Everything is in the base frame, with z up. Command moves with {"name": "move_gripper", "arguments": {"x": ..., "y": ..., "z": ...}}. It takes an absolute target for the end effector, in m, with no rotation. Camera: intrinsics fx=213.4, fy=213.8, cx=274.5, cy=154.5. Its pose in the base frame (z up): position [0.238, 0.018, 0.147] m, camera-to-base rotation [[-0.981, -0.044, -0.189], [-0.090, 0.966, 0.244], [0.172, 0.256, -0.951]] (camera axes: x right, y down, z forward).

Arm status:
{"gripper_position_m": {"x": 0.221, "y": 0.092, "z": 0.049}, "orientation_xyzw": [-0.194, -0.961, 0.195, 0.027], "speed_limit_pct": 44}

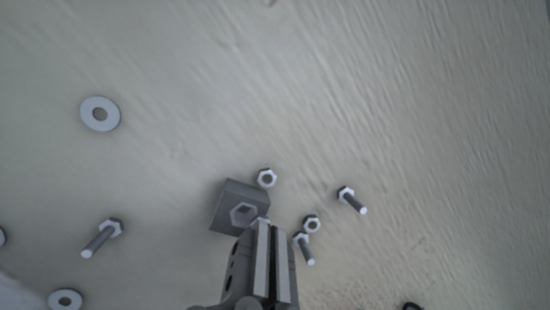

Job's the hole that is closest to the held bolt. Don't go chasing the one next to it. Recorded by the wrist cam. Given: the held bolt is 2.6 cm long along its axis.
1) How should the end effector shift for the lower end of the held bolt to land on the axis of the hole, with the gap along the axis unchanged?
{"name": "move_gripper", "arguments": {"x": 0.231, "y": 0.088, "z": 0.049}}
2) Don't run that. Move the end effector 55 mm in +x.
{"name": "move_gripper", "arguments": {"x": 0.276, "y": 0.092, "z": 0.049}}
